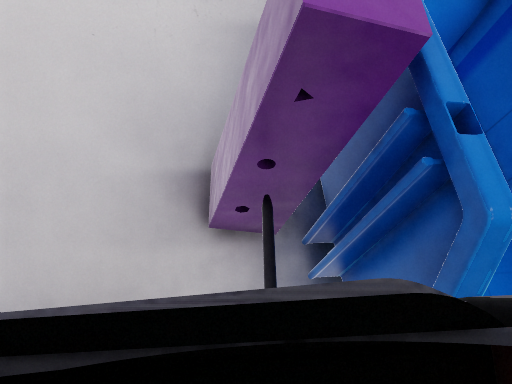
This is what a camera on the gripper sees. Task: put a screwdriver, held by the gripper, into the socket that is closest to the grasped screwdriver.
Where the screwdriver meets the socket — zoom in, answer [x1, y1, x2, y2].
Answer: [180, 130, 330, 280]
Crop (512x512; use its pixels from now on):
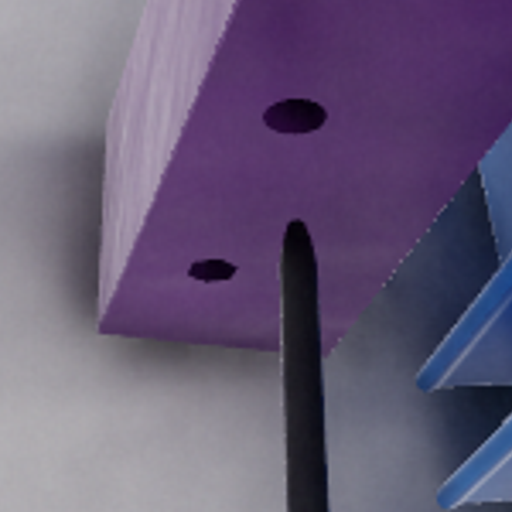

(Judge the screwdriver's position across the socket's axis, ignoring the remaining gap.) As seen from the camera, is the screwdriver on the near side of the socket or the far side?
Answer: far

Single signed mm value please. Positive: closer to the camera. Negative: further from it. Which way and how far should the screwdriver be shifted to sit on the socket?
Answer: 6.7

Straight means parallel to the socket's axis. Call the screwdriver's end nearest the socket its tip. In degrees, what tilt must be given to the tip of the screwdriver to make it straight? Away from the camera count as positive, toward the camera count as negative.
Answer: -8°

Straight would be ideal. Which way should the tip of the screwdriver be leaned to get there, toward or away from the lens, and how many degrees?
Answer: Toward the lens, 8°
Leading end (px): (296, 222)
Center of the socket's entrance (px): (295, 116)
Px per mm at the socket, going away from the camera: 5.1
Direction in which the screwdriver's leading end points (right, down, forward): [-0.02, -0.79, 0.62]
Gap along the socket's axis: 9.4 mm
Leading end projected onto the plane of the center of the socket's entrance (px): (294, 149)
